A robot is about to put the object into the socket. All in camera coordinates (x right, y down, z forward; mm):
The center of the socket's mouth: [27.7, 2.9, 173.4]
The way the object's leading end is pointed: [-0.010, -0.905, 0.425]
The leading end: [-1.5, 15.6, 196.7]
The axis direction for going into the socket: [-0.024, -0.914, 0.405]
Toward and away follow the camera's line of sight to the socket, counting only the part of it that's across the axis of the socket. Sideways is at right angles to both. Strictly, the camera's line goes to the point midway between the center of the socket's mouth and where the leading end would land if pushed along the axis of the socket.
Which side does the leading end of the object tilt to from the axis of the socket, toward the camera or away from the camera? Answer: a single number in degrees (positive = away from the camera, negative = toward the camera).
1
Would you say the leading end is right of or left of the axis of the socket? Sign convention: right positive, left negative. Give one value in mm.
-31.4
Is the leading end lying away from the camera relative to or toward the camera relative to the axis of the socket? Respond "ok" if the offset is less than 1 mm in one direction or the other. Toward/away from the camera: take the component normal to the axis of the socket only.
Away
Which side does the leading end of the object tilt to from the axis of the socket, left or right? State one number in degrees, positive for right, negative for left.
1
